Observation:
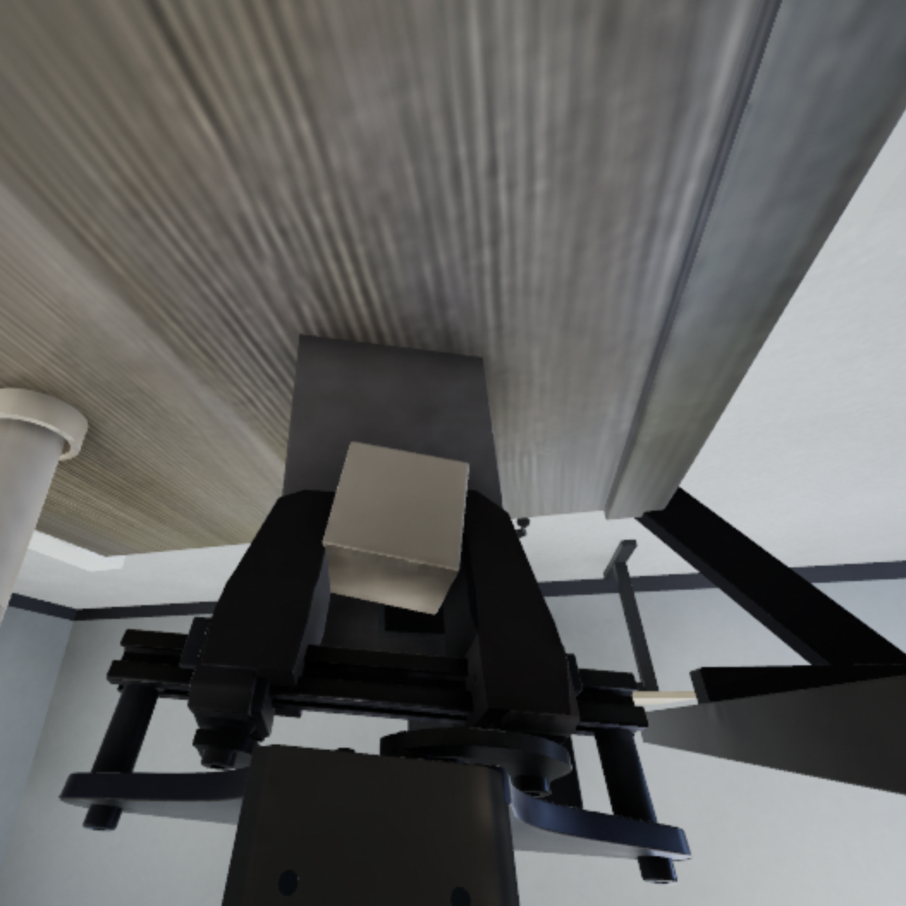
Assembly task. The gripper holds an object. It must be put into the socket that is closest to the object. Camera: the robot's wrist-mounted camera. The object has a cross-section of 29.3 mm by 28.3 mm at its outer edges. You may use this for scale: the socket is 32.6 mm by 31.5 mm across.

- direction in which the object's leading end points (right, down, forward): [-0.04, 0.56, 0.83]
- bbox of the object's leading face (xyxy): [325, 501, 447, 615]
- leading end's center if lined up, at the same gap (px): (447, 569)
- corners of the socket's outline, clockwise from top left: (383, 523), (485, 531), (497, 636), (384, 631)
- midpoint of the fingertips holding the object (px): (391, 518)
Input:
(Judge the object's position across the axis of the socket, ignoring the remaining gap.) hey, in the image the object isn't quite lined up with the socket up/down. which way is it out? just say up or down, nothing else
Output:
up
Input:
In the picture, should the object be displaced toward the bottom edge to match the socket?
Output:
Yes
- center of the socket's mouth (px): (438, 577)
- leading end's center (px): (389, 554)
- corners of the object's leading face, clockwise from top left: (349, 501), (447, 520), (436, 615), (325, 592)
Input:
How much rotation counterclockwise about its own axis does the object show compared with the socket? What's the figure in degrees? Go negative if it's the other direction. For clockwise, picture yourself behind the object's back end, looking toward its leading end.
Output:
-11.2
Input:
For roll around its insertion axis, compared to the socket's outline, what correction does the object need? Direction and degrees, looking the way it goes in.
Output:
Counterclockwise 11.2°
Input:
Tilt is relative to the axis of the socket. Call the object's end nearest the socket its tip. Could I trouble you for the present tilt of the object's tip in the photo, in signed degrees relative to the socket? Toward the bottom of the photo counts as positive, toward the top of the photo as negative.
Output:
+5.9°
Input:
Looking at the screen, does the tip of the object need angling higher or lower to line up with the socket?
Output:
Higher
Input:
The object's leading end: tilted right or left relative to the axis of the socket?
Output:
right
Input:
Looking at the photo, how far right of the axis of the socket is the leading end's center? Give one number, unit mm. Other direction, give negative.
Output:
-16.5
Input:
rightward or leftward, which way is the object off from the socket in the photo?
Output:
leftward
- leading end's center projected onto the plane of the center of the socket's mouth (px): (383, 563)
